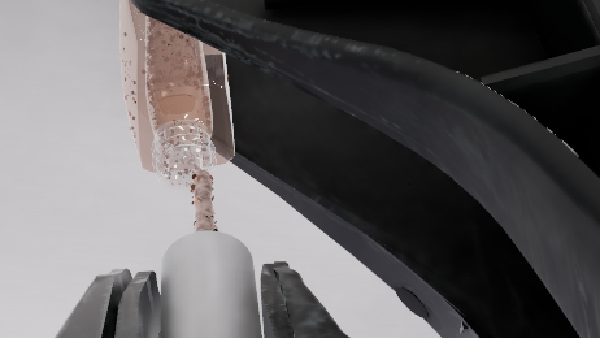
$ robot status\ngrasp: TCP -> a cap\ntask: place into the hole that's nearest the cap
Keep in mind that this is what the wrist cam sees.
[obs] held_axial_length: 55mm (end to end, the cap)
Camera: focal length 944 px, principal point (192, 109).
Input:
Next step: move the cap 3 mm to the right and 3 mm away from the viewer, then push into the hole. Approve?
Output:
No. That move goes the wrong way. Swing the cap's rear end 15° away from the viewer, pivoting on its leading end. Shift the cap 3 mm to the left and 3 mm away from the viewer. Then slide it straight in.
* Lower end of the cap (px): (201, 176)
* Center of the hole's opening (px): (185, 174)
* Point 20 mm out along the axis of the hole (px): (189, 265)
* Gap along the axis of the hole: 3 mm
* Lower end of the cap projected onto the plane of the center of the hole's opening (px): (200, 164)
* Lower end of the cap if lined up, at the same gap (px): (185, 186)
